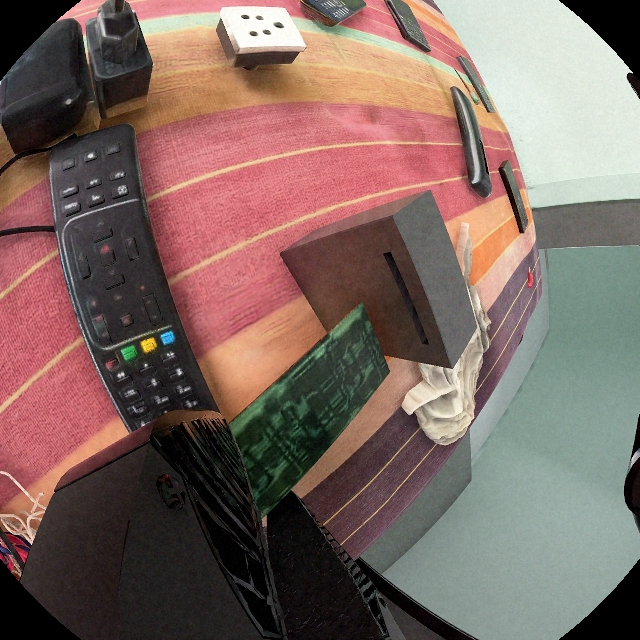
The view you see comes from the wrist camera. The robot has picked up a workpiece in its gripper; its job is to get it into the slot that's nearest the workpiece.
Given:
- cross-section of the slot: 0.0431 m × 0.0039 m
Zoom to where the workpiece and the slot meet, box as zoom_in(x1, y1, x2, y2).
zoom_in(160, 140, 550, 530)
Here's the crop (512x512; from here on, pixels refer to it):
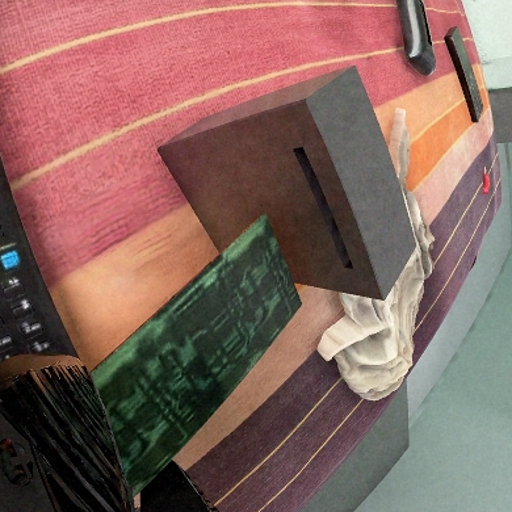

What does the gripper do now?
Tilt the workpiece's tail end 8° farther from the camera, pivoting on its leading end. Shift the workpiece 28.4 mm closer to the camera. Then guide it straight in.

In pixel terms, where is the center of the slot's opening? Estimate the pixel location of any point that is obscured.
[326, 212]

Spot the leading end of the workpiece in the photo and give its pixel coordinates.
[284, 261]

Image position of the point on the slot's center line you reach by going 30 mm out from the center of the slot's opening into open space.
[264, 281]

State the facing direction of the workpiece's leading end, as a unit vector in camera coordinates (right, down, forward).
[0.63, -0.55, 0.54]

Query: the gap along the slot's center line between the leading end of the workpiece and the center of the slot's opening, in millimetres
5.4 mm

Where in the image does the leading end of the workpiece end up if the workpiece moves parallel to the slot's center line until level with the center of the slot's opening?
[293, 251]
